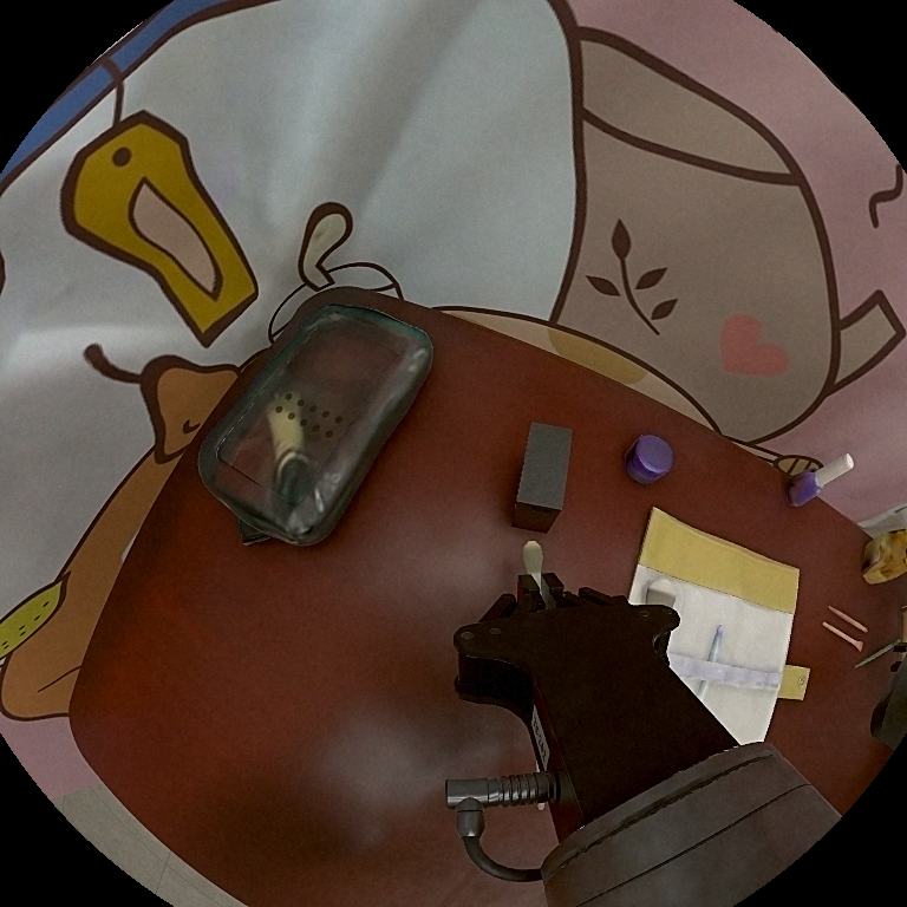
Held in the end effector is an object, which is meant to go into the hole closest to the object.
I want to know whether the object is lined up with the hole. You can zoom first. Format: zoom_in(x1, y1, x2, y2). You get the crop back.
zoom_in(450, 470, 580, 600)
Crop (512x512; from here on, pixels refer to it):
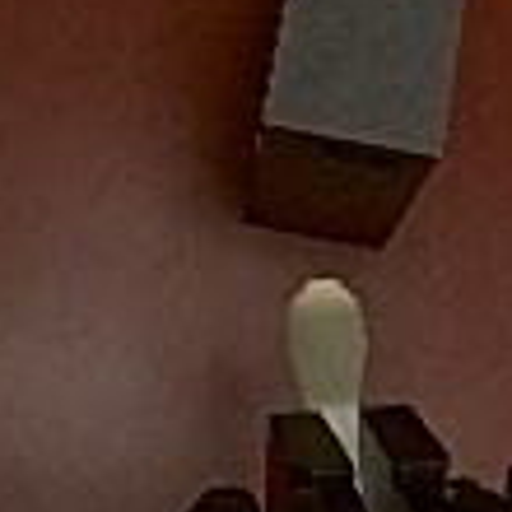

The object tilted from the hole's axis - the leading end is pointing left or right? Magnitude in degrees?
left, 16°

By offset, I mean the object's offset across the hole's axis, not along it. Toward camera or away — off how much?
3.7 mm toward the camera.
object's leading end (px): (321, 282)
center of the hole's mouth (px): (359, 157)
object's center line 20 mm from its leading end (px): (333, 423)
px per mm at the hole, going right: 6.8
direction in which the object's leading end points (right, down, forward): [-0.03, -0.92, 0.39]
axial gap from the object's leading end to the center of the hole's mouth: 20.3 mm
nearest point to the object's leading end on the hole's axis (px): (335, 290)
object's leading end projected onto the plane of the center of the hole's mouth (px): (347, 147)
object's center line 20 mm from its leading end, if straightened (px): (293, 420)
